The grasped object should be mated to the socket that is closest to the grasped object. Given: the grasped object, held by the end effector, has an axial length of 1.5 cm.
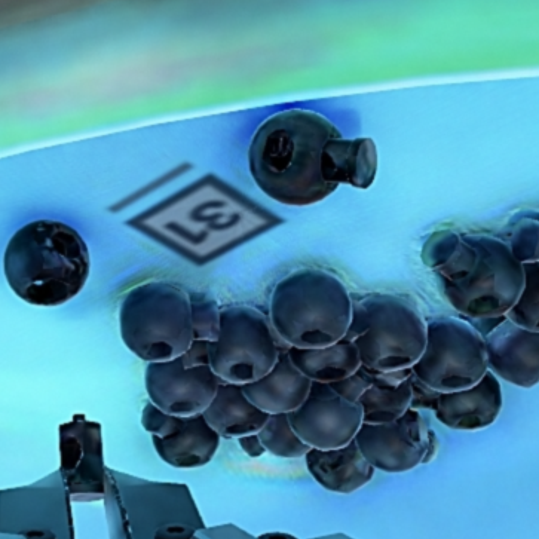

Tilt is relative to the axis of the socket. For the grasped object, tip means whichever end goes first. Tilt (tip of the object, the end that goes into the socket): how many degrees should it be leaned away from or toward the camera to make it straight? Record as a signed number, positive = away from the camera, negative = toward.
12°
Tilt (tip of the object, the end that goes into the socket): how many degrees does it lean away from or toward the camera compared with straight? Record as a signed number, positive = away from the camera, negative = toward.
-12°
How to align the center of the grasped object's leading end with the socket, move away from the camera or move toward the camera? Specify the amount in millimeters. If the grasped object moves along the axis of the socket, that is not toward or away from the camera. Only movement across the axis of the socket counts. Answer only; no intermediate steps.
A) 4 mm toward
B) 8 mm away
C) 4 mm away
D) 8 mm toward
A
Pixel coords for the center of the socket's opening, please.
(47, 291)
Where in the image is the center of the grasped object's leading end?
(78, 415)
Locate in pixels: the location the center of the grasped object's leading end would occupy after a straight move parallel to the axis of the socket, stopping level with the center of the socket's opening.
(70, 299)
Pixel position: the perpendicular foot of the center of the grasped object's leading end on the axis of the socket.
(54, 407)
